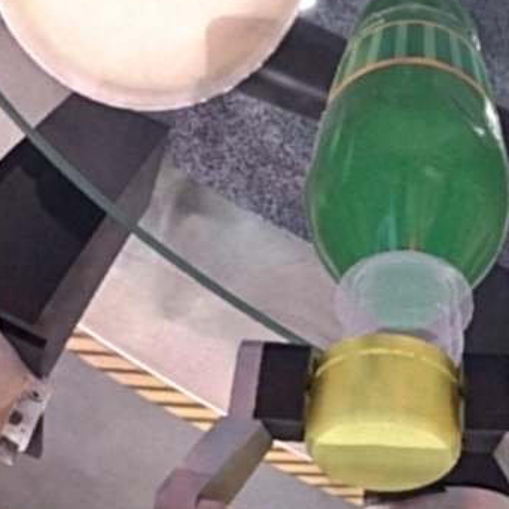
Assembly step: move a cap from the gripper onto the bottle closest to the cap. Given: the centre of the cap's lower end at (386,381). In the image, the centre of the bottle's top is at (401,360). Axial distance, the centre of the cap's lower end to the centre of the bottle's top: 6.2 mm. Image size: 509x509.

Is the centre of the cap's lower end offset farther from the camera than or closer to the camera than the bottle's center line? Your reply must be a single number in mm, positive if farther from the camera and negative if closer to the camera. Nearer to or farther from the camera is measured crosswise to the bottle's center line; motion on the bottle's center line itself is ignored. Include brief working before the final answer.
Leading end at (386,381), bottle at (401,360)
Gap along the axis ≈ 6.2 mm
Pushed straight on, it lands at (387,360)
Its miss has a component of 1.0 px farther from the camera
Scale that way ≈ 3.08 px/mm
Offset = 1.0 / 3.08 = 0.3 mm
So: 0.3
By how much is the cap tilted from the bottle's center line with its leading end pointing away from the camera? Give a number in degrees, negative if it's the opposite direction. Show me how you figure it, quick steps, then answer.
If it were straight, the cap would be seen about 49° from end-on
It's seen about 53° from end-on
Its back end leans 53 - 49 = 4° farther from the camera, so its leading end points closer to the camera
So: -4
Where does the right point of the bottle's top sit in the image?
(460,362)
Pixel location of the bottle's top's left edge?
(343,357)
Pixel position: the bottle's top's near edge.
(404,317)
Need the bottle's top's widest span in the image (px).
116 px
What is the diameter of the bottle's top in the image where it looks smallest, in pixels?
79 px
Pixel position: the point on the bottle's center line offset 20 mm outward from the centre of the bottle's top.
(399,433)
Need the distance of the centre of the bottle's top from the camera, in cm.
14.0 cm
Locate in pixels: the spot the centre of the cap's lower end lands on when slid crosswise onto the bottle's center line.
(401,381)
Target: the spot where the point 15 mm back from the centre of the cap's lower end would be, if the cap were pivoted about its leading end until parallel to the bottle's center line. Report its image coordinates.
(383,438)
